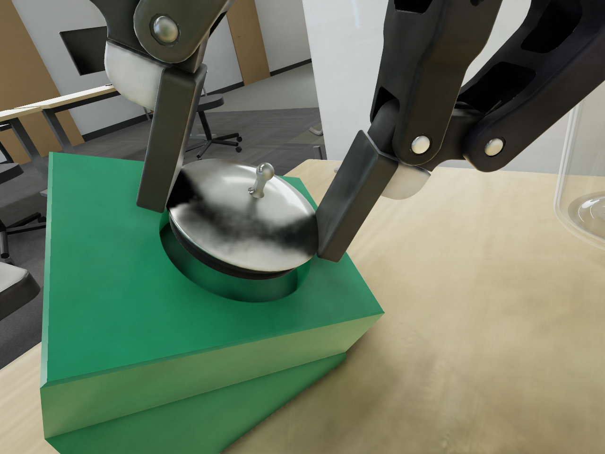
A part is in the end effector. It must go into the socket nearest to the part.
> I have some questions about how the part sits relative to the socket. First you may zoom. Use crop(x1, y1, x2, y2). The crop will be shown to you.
crop(50, 100, 370, 420)
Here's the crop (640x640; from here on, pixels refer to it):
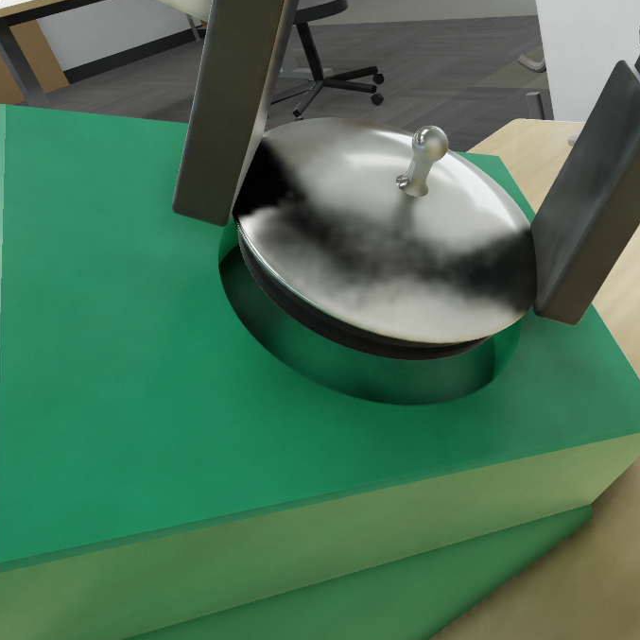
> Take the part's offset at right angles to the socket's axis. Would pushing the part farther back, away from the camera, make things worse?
No
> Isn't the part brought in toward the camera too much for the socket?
Yes
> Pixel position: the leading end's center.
[384, 249]
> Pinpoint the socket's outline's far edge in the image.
[418, 194]
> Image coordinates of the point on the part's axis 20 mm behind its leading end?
[425, 153]
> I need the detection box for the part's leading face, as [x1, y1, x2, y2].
[237, 161, 510, 361]
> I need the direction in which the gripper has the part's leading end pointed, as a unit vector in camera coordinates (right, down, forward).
[-0.41, 0.70, 0.58]
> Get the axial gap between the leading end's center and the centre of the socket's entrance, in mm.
8 mm
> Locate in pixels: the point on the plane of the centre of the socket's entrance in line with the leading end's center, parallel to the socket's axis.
[369, 283]
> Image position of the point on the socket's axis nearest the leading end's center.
[397, 241]
